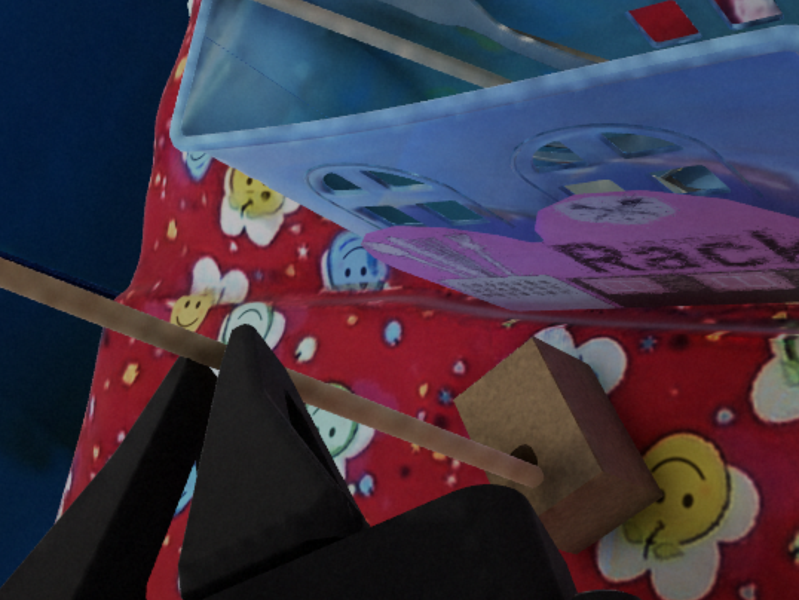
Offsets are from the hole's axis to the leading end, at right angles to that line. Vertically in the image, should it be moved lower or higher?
Higher

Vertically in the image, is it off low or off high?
Low

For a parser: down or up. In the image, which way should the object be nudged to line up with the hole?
up

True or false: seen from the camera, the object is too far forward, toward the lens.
True

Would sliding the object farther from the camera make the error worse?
No

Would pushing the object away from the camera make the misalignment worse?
No
